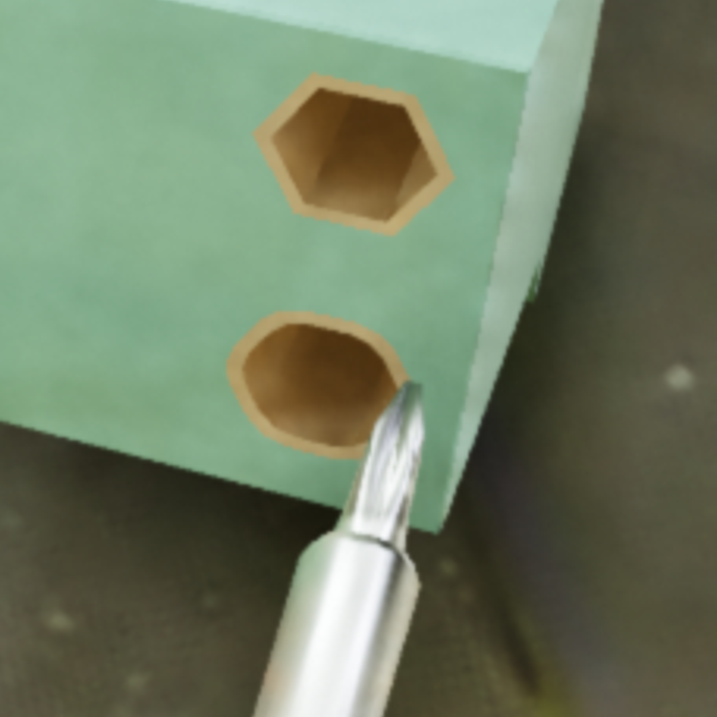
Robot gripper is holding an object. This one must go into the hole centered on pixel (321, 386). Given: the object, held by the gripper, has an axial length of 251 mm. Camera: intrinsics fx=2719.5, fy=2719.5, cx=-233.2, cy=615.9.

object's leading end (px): [414, 382]
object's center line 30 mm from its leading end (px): [328, 687]
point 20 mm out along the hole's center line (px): [254, 543]
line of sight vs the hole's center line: 44°
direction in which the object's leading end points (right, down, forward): [0.33, -0.85, 0.42]
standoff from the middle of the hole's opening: 2.6 mm
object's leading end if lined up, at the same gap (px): [312, 405]
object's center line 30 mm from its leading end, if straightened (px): [316, 633]
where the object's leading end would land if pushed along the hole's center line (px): [422, 362]
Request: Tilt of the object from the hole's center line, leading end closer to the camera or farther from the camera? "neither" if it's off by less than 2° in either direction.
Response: closer
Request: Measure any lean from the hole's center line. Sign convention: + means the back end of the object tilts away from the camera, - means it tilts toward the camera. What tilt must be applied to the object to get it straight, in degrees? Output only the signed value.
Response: -13
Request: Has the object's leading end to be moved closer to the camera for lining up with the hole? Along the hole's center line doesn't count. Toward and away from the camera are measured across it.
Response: no
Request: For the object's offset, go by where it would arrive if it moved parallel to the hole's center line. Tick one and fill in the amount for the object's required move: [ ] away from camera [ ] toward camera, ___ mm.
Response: Away from camera, 6.8 mm
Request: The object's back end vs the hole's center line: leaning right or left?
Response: right
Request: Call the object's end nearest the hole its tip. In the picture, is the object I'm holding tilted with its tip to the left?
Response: Yes
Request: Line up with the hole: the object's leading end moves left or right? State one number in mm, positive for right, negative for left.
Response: -7.2
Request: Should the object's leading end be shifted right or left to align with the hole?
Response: left
